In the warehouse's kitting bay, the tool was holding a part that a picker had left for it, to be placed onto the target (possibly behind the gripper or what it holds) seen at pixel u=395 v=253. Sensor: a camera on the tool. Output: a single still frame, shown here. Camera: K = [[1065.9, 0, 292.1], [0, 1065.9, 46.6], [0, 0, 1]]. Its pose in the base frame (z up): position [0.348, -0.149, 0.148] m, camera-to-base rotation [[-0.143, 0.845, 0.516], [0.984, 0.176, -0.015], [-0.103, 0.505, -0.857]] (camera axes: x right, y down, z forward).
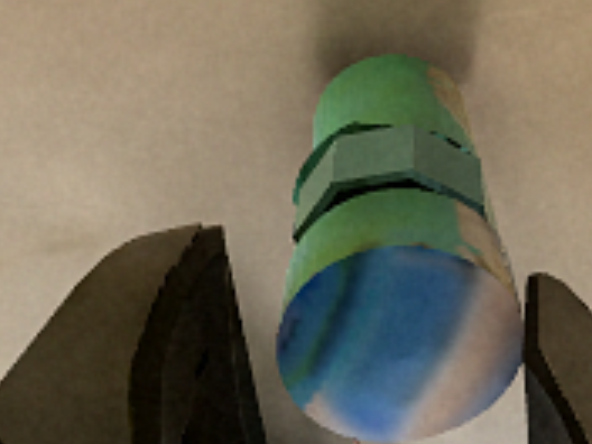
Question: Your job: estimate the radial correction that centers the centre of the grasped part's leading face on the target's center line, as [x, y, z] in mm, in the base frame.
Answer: [-4.4, -1.0, 0.0]
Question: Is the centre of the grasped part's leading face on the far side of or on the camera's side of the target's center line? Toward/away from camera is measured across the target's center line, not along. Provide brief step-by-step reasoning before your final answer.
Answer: Leading end at [396, 287], target at [395, 253]
Gap along the axis ≈ 1.7 mm
Pushed straight on, it lands at [396, 278]
Its miss has a component of 24.9 px away from the camera
Scale that way ≈ 5.57 px/mm
Offset = 24.9 / 5.57 = 4.5 mm
=> Far side
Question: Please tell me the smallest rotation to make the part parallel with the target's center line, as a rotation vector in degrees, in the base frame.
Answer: [-1, 5, 0]
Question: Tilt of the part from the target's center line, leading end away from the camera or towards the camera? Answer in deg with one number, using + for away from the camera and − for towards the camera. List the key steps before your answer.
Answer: Leading end at [396, 287]
10 mm back along its center line: [394, 336]
If it were straight, that would be at [395, 342]
The difference has a component of 5.5 px towards the camera
At about 5.67 px/mm, that's 5.5 / 5.67 = 1.0 mm
Its tail end leans asin(1.0 / 10) = 6° that way, so its leading end points away from the camera
=> +6
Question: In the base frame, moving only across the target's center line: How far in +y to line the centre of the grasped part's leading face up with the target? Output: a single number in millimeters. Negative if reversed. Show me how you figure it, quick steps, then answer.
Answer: Move right ≈ -0.3 mm, along [-0.17, 0.99, 0.00]
Move away from the camera ≈ -4.5 mm, along [0.99, 0.17, 0.00]
y: -0.3 × 0.99 + -4.5 × 0.17 = -1.1 mm
=> -1.1
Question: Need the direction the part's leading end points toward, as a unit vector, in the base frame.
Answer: [0.10, 0.02, -1.00]
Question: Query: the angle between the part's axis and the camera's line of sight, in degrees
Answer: 37
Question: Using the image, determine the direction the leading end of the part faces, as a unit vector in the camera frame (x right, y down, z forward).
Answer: [0.11, -0.42, 0.90]
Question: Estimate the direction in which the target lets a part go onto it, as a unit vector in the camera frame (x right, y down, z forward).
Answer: [0.10, -0.51, 0.86]
